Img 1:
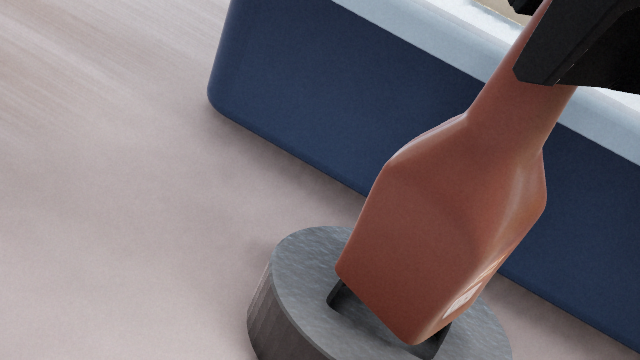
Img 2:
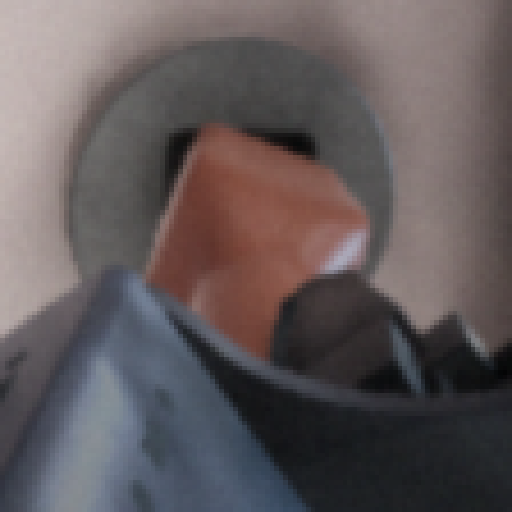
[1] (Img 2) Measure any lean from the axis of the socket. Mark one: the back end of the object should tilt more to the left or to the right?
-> right
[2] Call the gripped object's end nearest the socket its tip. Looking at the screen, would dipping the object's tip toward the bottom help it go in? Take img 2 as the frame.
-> Yes
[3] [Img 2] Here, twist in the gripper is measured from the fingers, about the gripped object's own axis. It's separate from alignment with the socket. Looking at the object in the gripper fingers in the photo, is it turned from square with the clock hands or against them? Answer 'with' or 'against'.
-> against
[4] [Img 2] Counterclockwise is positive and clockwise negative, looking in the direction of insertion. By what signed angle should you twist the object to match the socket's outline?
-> +18°
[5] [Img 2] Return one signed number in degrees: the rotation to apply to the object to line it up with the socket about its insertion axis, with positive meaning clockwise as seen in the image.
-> -18
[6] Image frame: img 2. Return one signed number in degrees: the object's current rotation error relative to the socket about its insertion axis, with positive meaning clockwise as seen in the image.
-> 18
